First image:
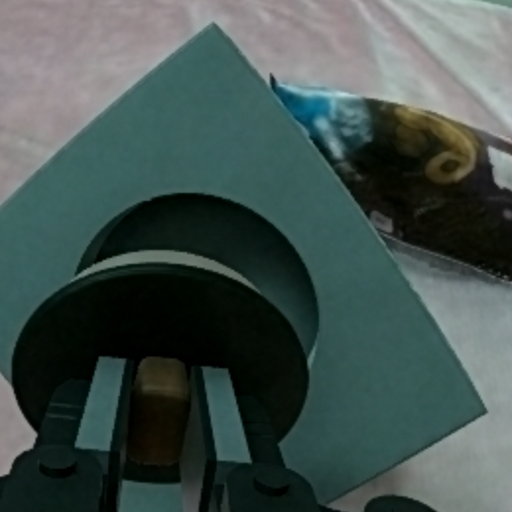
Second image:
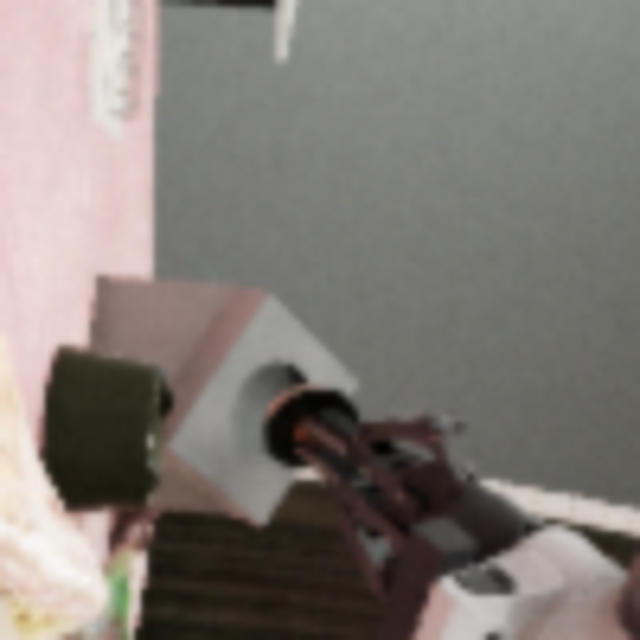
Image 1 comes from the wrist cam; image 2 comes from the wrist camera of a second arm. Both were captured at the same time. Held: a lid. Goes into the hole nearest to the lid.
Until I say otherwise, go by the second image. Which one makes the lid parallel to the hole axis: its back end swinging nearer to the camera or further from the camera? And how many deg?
14.2° further

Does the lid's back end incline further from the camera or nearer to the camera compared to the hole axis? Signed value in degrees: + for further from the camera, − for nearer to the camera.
-14.2

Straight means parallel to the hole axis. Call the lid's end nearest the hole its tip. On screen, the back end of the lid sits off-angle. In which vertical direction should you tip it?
Up

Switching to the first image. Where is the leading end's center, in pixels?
(161, 349)

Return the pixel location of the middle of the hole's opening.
(189, 321)

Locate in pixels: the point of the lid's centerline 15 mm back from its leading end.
(158, 399)

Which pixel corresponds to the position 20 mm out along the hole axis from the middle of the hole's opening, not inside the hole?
(170, 345)

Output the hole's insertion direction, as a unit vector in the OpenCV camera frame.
[0.19, -0.38, 0.91]

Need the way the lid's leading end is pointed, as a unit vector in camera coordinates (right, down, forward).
[-0.01, -0.72, 0.70]

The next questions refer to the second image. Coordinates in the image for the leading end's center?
(304, 418)

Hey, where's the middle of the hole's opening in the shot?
(272, 410)

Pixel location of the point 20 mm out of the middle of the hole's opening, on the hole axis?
(295, 417)

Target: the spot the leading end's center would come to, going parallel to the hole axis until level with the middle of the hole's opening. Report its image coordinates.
(273, 409)

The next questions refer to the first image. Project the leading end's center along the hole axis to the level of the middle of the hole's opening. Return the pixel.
(187, 317)
